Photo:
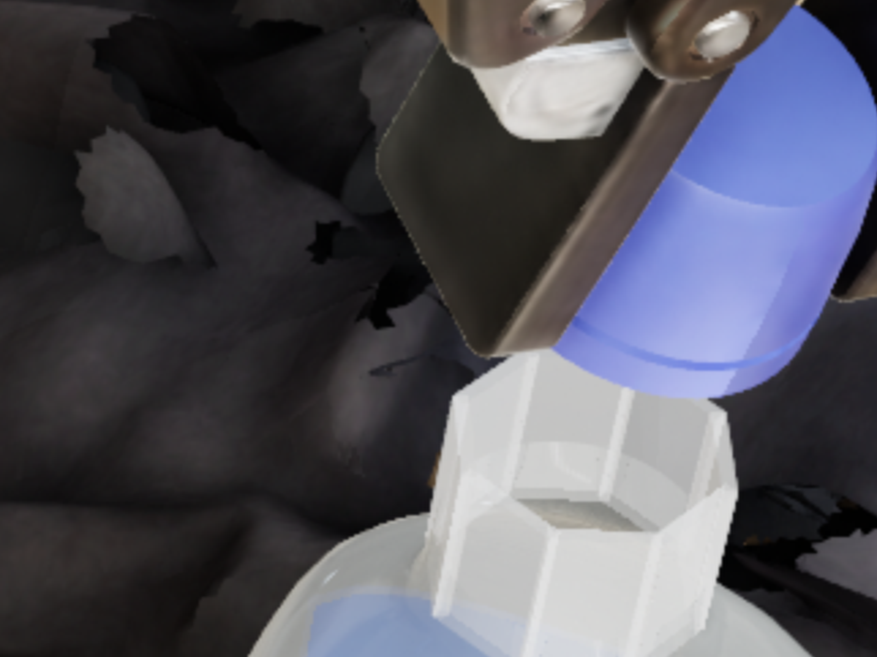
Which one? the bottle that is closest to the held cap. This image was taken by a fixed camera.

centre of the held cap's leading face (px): [635, 254]
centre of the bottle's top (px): [595, 444]
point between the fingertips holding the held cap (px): [636, 230]
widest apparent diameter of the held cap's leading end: 377 px
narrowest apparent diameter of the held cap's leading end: 261 px
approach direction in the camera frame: [-0.19, 0.74, 0.65]
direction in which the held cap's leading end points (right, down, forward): [-0.40, 0.62, 0.68]
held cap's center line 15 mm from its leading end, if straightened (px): [666, 116]
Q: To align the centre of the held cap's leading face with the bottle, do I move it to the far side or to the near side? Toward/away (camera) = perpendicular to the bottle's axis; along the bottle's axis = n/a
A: far side
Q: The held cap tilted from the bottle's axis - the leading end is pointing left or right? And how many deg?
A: 13 deg left
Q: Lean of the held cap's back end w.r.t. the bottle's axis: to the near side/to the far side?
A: near side
